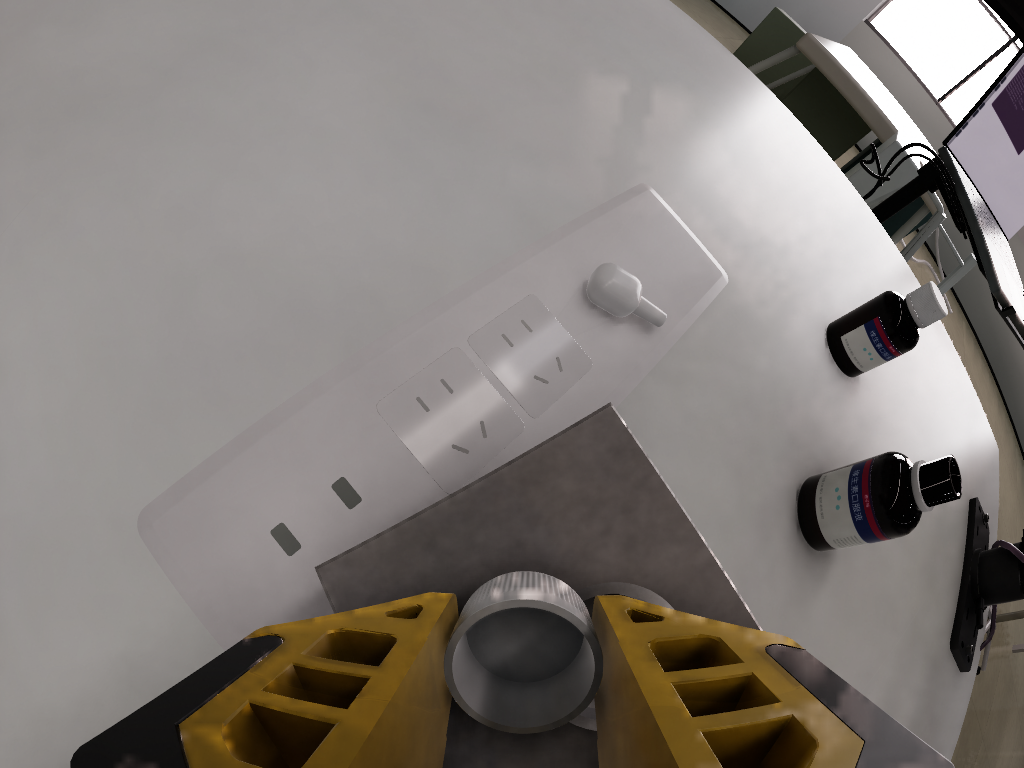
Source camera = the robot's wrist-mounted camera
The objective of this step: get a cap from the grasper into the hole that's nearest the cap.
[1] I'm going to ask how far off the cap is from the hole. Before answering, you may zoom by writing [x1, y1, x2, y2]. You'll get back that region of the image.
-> [290, 248, 810, 768]
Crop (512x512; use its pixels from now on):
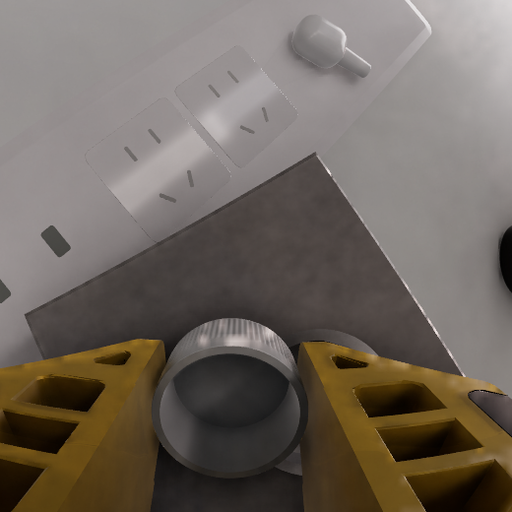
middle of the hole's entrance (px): (317, 404)
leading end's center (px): (231, 376)
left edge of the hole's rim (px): (250, 406)
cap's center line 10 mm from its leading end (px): (230, 394)
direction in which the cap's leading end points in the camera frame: [0.04, 0.12, 0.99]
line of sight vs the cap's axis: 22.1°
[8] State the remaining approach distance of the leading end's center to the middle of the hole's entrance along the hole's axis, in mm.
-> Unclear when looking along the axis: probably 3 to 15 mm. A side view would settle it.
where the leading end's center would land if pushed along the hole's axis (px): (233, 374)
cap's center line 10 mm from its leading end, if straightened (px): (227, 379)
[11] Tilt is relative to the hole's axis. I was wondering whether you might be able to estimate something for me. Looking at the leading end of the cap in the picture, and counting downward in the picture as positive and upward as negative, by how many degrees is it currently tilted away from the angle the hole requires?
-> -17.7°
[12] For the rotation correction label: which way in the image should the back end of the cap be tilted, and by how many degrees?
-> Left, 3.3°
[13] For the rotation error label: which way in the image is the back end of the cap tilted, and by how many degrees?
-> Right, 3.3°
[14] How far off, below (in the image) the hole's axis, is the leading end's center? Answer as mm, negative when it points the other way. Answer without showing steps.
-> -7.6
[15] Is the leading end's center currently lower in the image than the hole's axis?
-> no
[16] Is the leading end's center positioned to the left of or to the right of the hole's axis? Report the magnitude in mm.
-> left, 18.5 mm
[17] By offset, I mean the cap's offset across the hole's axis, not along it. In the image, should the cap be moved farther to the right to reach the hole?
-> Yes
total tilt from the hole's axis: 18.1°
